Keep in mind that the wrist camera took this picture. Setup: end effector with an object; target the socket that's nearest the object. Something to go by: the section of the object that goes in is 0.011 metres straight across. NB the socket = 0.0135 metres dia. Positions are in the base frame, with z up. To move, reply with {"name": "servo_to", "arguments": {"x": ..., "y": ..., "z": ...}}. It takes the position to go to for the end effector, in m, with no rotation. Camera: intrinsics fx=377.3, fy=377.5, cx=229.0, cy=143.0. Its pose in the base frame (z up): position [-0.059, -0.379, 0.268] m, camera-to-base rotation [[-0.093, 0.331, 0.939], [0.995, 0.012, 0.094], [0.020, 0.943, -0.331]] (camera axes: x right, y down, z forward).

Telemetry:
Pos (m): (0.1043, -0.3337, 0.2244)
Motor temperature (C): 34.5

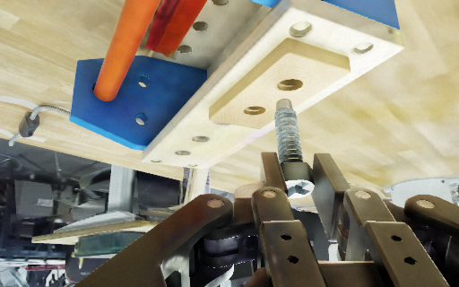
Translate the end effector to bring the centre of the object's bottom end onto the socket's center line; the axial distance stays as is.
{"name": "servo_to", "arguments": {"x": 0.1036, "y": -0.3296, "z": 0.2244}}

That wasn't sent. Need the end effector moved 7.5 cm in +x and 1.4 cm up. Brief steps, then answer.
Now at (0.1043, -0.3337, 0.2244)
Move by (0.0750, 0.0000, 0.0140)
x: 0.1043 + 0.0750 = 0.1793
y: -0.3337 + 0.0000 = -0.3337
z: 0.2244 + 0.0140 = 0.2384
=> {"name": "servo_to", "arguments": {"x": 0.1793, "y": -0.3337, "z": 0.2384}}
